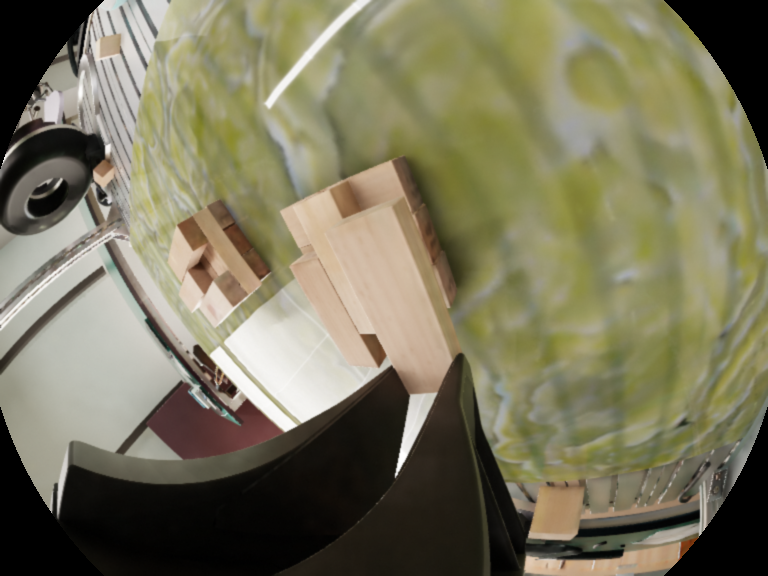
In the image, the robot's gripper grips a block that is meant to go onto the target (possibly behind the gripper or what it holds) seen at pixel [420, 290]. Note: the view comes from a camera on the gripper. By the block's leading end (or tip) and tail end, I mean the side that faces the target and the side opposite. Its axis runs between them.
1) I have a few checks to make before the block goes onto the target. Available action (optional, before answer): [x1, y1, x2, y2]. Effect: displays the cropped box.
[310, 180, 540, 410]
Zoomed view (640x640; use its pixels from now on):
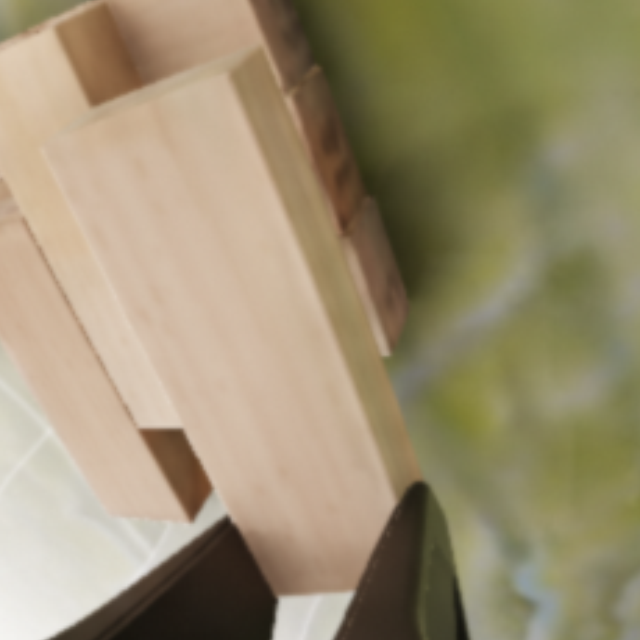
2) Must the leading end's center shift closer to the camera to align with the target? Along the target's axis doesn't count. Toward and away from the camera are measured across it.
No
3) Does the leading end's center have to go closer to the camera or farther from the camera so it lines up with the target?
Farther
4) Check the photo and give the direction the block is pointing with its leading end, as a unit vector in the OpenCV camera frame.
[0.29, -0.50, 0.82]
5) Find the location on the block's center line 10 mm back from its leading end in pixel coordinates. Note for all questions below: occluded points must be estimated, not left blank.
[266, 373]
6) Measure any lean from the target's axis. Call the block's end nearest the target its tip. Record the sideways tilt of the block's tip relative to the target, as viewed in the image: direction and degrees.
Left, 5.7°
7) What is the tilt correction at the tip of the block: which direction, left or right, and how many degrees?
Right, 5.7°
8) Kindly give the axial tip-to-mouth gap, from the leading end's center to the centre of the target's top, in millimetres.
24.7 mm
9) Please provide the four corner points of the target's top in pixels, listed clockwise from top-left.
[220, 253], [352, 234], [394, 358], [268, 366]
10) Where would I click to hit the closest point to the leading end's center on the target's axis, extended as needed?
[252, 398]
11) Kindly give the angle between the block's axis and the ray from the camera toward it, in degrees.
34.6 degrees
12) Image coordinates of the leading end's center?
[283, 331]
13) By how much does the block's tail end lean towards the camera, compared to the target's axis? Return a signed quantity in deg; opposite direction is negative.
8.4
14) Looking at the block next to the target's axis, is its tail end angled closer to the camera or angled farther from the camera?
Closer
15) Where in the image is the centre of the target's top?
[307, 306]
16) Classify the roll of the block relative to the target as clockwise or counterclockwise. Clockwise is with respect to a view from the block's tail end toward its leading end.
Counterclockwise
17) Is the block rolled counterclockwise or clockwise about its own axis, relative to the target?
Counterclockwise
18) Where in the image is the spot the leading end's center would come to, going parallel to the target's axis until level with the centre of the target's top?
[337, 242]
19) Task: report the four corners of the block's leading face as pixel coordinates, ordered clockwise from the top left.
[91, 107], [262, 42], [435, 513], [293, 530]
